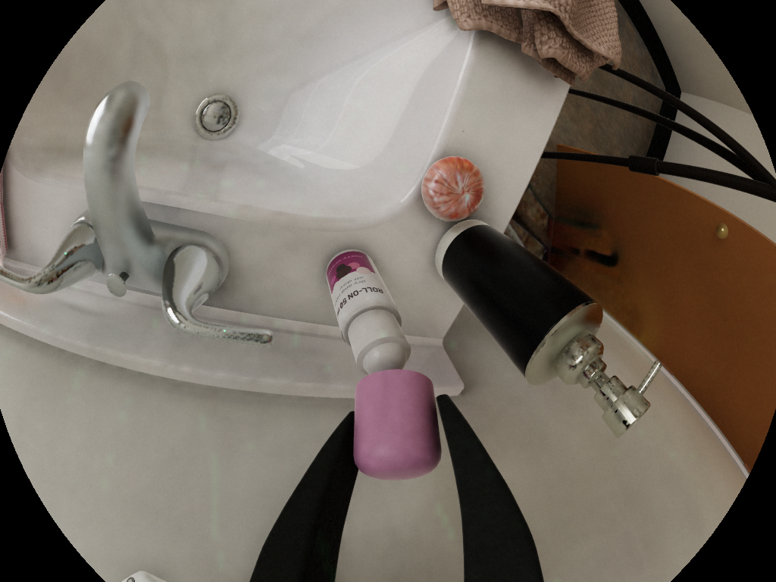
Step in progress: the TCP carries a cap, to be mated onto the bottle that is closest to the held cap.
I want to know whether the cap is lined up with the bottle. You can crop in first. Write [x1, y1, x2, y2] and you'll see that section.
[330, 320, 460, 450]
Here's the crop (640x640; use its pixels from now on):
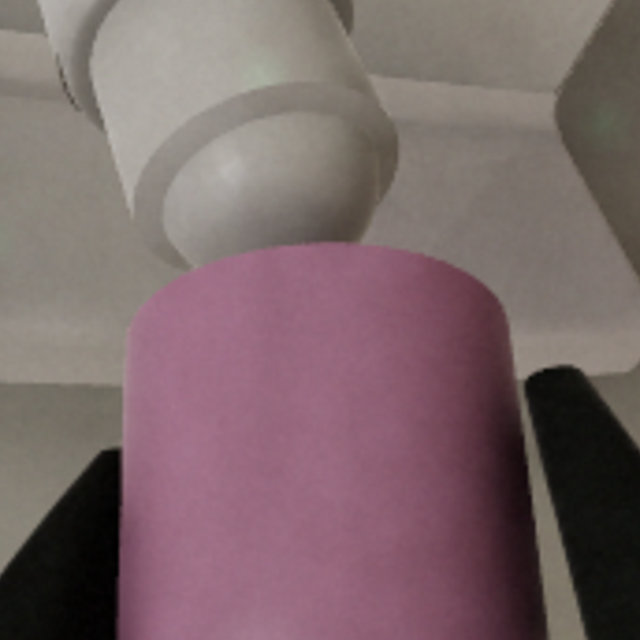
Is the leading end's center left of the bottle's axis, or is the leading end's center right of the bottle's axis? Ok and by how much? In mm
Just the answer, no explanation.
1.6 mm left
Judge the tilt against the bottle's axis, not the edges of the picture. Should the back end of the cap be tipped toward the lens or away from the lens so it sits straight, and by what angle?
Toward the lens, 2°
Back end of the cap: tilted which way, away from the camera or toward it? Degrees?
Away from the camera, 2°
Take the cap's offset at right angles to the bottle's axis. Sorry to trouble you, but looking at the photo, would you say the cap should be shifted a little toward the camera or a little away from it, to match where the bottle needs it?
away
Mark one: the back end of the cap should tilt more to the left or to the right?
right
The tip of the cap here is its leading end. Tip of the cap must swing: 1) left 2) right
1
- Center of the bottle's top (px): (300, 262)
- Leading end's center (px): (317, 347)
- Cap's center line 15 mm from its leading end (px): (324, 487)
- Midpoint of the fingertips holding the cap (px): (323, 497)
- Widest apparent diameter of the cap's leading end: 382 px
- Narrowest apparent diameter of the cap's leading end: 190 px
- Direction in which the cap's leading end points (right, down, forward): [-0.03, -0.64, 0.77]
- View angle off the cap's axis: 60°
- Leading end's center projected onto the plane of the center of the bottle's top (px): (279, 252)
